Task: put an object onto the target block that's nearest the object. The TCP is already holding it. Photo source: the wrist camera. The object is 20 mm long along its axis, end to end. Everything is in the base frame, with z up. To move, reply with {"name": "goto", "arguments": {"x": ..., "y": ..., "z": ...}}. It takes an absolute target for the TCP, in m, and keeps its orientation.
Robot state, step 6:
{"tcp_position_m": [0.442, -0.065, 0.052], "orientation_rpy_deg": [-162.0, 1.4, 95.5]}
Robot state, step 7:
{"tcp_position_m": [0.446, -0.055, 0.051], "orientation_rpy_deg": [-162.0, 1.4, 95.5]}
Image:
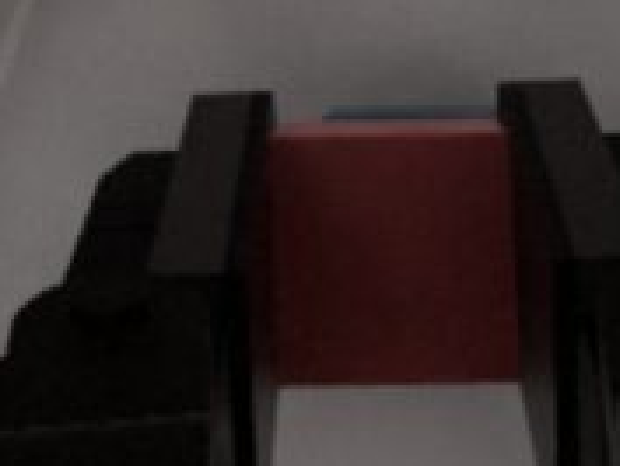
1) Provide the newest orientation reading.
[-162.0, 1.4, 95.5]
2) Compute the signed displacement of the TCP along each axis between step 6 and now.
[0.004, 0.010, -0.001]
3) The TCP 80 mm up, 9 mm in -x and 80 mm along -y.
{"name": "goto", "arguments": {"x": 0.437, "y": -0.135, "z": 0.131}}
